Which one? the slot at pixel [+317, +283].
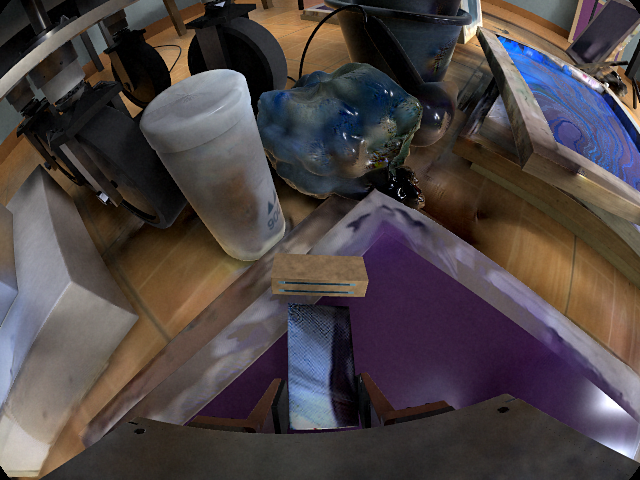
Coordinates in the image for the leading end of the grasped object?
(318,304)

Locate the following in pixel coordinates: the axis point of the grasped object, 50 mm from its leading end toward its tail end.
(322,371)

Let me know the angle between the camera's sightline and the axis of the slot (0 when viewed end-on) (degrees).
43°

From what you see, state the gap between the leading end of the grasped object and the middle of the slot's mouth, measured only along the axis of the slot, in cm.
0.33 cm

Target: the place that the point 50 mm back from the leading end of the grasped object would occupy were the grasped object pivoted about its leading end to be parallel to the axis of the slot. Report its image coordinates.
(320,365)

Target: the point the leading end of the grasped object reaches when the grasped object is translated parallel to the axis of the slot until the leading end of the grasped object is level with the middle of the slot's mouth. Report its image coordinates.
(318,300)

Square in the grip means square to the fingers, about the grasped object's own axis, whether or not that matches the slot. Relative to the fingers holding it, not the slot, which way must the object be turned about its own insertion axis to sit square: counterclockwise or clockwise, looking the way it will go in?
Counterclockwise

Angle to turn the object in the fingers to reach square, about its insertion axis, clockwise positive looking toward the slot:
-11°

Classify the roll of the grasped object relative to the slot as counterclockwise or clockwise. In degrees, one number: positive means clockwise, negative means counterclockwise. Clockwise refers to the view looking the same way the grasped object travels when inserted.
+4

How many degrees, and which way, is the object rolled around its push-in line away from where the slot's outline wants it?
4° clockwise.

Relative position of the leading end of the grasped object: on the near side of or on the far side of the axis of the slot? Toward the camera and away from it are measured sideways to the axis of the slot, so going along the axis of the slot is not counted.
Far side

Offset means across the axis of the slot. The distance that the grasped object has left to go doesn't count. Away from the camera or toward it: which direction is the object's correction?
Toward the camera.

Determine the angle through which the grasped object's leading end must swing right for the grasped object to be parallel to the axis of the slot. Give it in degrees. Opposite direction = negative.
+1

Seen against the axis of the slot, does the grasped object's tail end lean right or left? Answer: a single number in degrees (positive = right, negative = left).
+1

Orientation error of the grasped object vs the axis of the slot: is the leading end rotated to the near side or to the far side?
Near side

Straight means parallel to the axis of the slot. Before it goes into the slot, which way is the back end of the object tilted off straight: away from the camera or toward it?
The back end is tilted 12° away from the camera.
